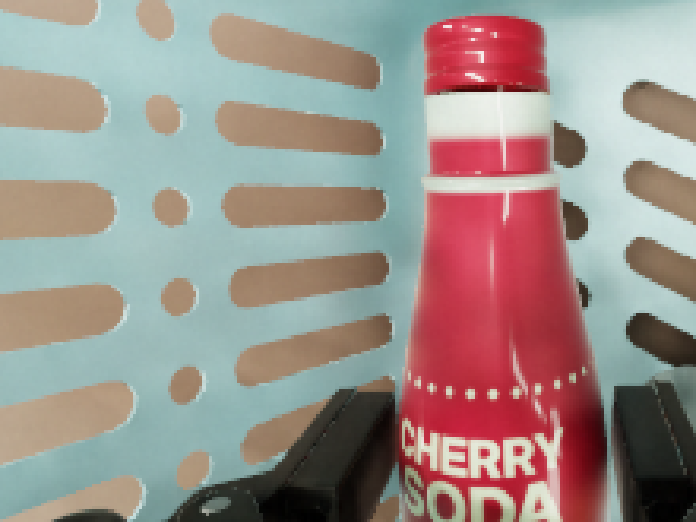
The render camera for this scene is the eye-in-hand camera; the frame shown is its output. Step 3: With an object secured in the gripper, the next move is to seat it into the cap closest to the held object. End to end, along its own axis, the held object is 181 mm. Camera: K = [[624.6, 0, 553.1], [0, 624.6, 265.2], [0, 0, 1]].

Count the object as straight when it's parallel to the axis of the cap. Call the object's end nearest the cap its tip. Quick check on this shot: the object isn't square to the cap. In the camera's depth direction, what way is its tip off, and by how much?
Toward the camera, 7°

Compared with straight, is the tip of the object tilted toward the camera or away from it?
The tip is tilted 7° toward the camera.

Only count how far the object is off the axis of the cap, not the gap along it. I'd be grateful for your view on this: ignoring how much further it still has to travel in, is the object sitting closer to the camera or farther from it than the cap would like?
closer

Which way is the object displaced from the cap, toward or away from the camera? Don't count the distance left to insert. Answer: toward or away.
toward
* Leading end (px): (488, 96)
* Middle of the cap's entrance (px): (488, 97)
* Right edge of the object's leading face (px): (551, 95)
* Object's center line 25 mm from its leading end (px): (493, 205)
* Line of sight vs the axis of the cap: 80 degrees
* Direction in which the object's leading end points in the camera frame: [-0.02, -0.98, -0.20]
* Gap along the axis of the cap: 3.1 mm
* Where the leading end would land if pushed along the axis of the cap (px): (488, 83)
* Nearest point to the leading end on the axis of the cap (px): (489, 109)
